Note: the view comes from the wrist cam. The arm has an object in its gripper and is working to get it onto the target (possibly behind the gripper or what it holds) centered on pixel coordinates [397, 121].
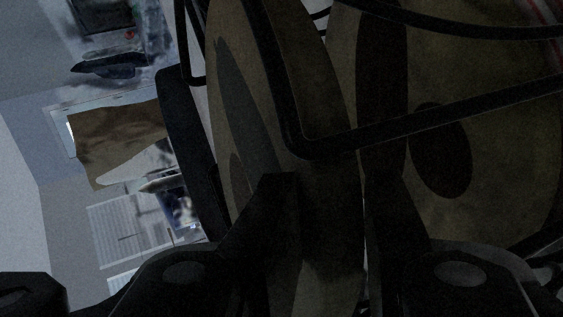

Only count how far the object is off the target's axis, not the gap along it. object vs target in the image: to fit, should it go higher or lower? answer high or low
low

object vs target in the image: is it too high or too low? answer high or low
high

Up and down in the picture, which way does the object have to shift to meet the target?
Down

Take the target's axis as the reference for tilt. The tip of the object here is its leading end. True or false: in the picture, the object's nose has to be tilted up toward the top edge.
True

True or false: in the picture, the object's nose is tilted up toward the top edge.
False
